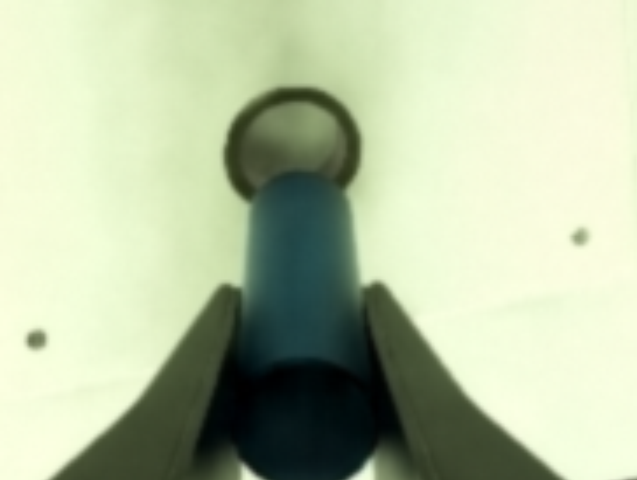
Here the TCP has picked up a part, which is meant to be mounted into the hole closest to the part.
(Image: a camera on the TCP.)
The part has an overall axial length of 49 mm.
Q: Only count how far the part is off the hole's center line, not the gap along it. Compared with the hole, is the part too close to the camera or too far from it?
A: Too far
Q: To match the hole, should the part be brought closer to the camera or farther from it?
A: Closer
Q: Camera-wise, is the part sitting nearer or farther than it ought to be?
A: farther
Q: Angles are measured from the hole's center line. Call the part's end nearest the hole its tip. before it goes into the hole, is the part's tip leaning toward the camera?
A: no
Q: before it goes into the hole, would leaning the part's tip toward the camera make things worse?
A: no
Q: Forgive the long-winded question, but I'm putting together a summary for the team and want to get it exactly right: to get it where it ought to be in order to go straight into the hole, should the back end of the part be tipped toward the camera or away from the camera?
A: Away
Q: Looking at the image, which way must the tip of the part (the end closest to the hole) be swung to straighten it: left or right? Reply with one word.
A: left
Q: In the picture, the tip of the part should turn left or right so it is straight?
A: left
